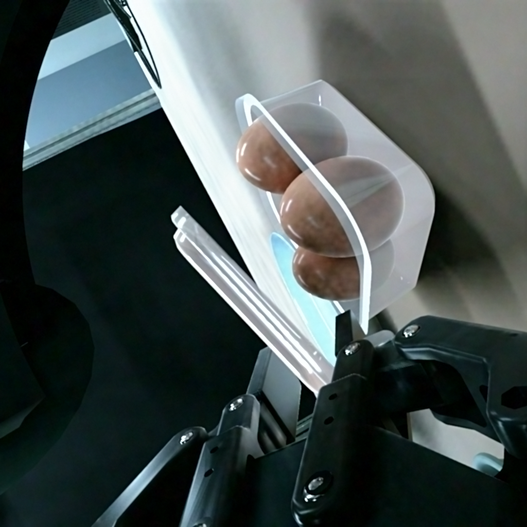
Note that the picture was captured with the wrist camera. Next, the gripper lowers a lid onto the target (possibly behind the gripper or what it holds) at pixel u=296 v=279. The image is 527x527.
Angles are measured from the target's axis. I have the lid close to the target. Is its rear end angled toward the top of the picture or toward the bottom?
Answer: Bottom
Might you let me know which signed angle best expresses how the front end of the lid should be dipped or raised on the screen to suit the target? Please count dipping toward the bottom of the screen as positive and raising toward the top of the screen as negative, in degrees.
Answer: +15°
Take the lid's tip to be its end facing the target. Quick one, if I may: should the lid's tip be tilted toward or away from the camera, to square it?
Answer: Away
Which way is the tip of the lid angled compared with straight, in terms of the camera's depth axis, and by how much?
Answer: Toward the camera, 4°
